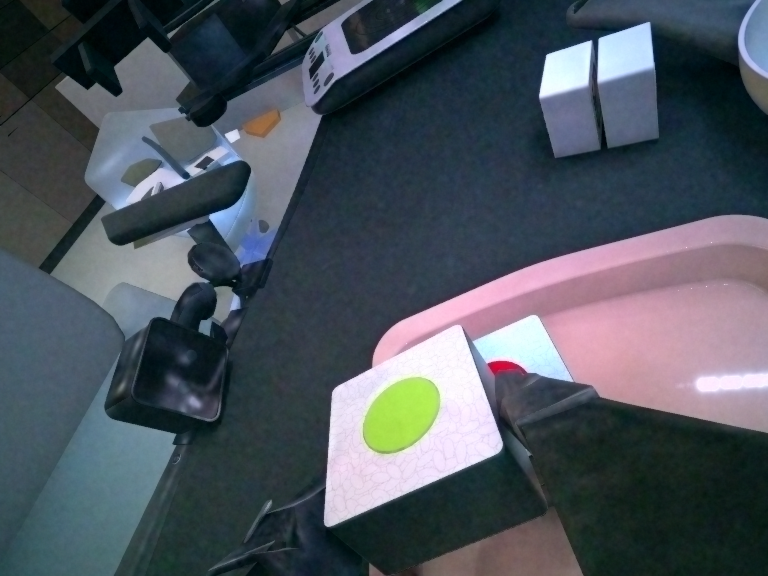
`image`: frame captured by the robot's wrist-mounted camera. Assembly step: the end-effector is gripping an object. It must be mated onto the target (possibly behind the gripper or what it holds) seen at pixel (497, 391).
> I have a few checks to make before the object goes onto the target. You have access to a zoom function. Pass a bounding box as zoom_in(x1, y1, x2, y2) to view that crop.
zoom_in(250, 116, 710, 576)
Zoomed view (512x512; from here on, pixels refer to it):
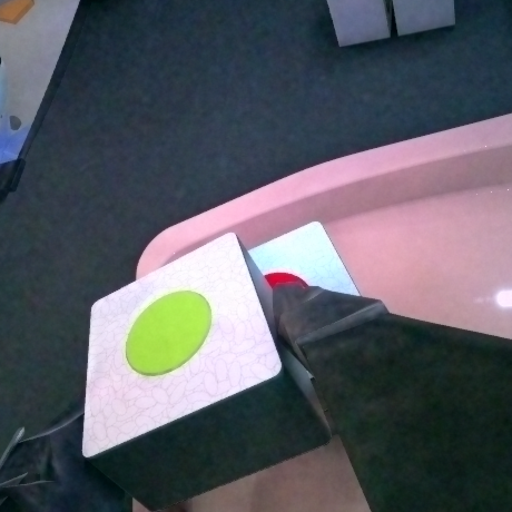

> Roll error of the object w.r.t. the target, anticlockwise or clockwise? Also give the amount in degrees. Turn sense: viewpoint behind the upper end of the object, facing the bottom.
anticlockwise, 2°

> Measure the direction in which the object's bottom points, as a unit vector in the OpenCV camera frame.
[0.53, 0.72, 0.45]

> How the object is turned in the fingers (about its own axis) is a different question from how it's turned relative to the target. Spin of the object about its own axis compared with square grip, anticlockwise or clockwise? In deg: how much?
anticlockwise, 1°

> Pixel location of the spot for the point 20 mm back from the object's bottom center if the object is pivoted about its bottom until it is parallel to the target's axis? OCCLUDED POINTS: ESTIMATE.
(178,355)

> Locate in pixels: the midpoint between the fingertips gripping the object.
(190,352)

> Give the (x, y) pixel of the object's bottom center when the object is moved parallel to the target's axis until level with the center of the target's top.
(235,405)

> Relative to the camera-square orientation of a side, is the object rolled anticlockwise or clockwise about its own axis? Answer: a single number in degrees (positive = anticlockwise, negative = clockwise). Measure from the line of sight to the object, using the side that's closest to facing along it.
-24

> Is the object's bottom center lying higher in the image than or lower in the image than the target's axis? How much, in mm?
lower, 20.7 mm

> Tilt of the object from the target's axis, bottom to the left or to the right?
right

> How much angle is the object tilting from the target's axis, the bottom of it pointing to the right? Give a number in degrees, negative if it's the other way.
5

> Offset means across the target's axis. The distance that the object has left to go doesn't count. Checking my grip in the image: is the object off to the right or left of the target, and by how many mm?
Left, 12.5 mm

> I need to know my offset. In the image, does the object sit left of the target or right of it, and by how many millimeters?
Left of it, 12.5 mm

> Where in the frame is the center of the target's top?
(275,306)

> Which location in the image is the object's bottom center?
(219,391)

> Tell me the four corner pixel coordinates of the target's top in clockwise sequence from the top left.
(188,274), (319,217), (391,349), (224,410)

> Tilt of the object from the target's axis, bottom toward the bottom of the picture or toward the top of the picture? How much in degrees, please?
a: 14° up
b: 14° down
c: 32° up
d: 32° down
b

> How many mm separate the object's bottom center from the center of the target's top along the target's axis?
9.3 mm
